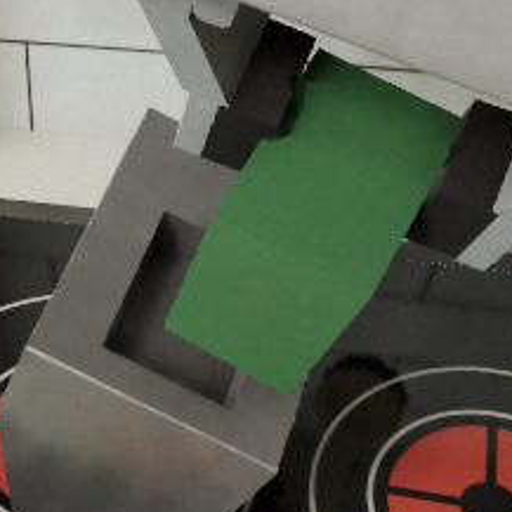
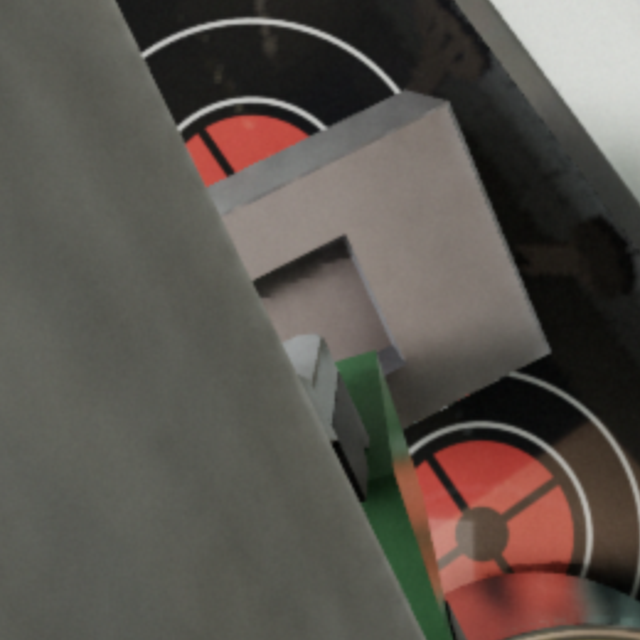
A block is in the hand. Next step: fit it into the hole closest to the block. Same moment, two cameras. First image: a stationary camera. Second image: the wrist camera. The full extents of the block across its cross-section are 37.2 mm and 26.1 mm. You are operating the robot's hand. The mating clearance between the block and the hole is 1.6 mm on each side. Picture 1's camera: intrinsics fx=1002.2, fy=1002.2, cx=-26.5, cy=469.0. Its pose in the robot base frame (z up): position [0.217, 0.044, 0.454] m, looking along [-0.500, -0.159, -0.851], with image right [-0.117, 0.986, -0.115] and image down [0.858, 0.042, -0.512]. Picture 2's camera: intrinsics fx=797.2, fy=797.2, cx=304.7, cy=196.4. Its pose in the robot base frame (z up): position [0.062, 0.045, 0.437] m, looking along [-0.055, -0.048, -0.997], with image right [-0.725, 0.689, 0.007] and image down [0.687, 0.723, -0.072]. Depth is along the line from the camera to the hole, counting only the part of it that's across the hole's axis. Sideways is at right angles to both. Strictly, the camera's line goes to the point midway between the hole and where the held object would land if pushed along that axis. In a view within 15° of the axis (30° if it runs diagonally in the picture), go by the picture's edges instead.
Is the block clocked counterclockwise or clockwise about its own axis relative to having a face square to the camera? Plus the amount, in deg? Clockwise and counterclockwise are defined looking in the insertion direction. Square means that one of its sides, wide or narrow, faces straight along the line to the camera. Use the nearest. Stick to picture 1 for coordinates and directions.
1° counterclockwise

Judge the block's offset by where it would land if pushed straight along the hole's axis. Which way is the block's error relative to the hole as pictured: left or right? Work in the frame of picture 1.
Right

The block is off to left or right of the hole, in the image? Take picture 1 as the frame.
Right

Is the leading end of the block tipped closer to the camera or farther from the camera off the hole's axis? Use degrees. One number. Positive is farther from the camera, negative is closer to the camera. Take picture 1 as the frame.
11

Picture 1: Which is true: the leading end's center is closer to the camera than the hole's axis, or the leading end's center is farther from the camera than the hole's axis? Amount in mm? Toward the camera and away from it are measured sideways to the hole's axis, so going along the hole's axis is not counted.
4 mm closer

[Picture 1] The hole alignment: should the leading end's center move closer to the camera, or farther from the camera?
Farther

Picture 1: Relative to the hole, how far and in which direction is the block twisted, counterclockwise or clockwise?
It's twisted 7° clockwise.

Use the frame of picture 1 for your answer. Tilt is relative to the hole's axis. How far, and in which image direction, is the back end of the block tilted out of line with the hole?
4° to the left

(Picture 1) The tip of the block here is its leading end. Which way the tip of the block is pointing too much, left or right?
It points too much to the right.

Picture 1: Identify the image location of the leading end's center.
[269, 285]

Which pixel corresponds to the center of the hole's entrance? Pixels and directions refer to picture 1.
[197, 306]

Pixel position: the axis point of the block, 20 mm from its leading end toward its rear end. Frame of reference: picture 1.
[305, 228]

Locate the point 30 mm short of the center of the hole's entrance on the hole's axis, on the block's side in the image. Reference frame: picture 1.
[260, 215]

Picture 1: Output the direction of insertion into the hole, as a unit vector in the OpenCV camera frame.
[-0.19, 0.41, 0.89]

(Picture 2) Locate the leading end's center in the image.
[291, 453]

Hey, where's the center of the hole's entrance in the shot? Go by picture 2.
[281, 349]

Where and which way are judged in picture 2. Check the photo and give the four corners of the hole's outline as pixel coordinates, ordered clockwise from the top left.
[146, 333], [345, 233], [406, 364], [218, 461]

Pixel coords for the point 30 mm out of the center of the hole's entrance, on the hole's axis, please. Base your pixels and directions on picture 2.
[309, 426]

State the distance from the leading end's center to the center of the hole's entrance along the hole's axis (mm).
20

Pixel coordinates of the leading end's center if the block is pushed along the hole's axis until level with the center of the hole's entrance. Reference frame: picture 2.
[274, 398]

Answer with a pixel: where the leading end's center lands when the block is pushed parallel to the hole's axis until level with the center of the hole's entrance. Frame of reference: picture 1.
[225, 342]
